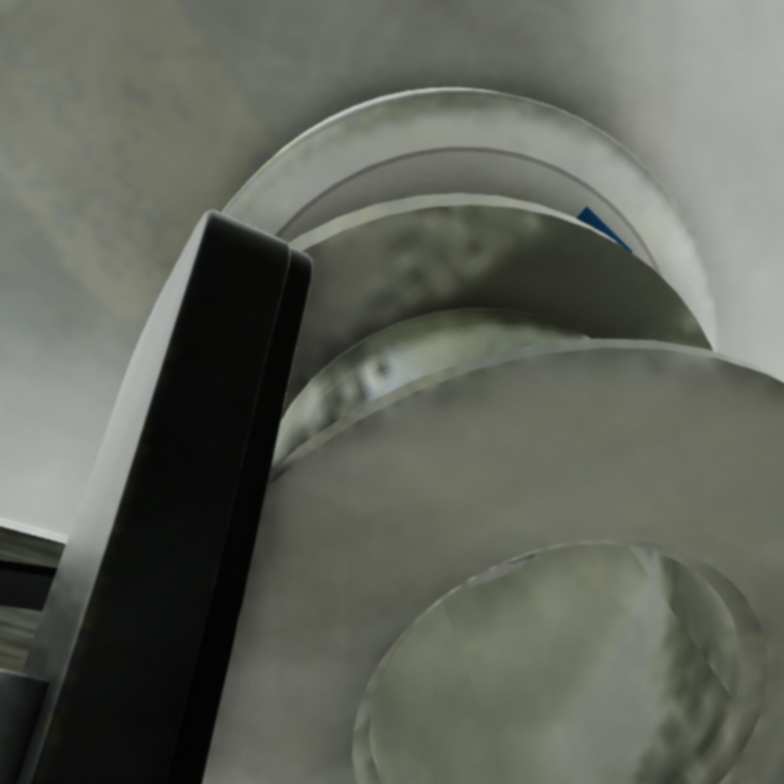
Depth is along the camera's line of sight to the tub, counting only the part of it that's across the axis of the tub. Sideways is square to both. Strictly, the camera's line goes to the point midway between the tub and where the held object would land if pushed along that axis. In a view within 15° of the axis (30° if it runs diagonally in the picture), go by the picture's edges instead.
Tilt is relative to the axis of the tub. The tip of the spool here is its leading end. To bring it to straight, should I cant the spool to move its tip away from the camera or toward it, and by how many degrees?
Tip away from the camera, 7°
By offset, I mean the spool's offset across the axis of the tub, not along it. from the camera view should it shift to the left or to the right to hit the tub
to the right
